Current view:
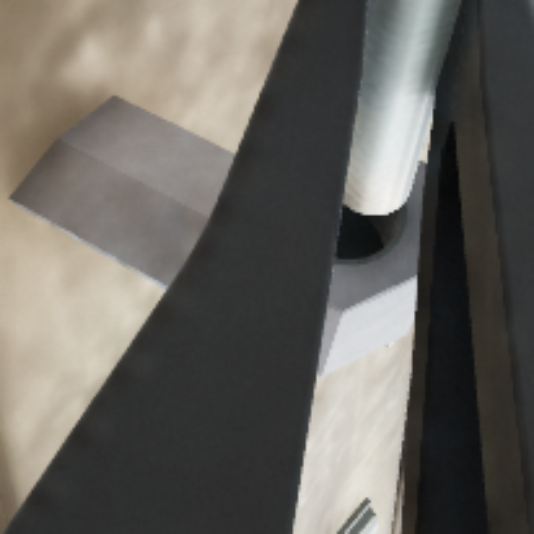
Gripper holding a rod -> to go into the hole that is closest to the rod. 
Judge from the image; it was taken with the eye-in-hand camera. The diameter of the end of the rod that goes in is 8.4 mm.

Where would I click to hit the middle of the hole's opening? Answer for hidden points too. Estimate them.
(346, 209)

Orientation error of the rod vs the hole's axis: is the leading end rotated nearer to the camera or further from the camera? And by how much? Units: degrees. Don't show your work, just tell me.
3 degrees nearer

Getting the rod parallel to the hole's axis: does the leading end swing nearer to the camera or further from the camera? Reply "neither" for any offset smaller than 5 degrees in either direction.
neither

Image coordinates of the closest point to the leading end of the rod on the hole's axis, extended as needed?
(358, 167)

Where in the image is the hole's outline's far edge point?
(360, 163)

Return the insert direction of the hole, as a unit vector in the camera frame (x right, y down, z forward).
[-0.23, 0.47, 0.86]

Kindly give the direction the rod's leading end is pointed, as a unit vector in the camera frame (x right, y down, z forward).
[-0.20, 0.52, 0.83]

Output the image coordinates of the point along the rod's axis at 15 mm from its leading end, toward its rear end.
(390, 103)

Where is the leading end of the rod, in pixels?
(370, 185)

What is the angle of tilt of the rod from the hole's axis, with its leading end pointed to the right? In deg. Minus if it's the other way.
2

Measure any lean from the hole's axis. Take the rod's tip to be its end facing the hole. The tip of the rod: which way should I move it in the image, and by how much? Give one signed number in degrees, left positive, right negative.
2°

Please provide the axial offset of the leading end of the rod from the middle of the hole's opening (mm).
10.2

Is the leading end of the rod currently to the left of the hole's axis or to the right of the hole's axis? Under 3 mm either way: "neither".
neither

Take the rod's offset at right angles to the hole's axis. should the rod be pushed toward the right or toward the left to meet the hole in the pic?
toward the left

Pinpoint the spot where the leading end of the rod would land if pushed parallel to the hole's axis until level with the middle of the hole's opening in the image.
(358, 226)

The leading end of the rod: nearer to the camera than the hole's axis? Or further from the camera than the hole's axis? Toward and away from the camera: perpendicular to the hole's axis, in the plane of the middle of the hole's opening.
Nearer

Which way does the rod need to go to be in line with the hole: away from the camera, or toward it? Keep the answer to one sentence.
It needs to go away from the camera.
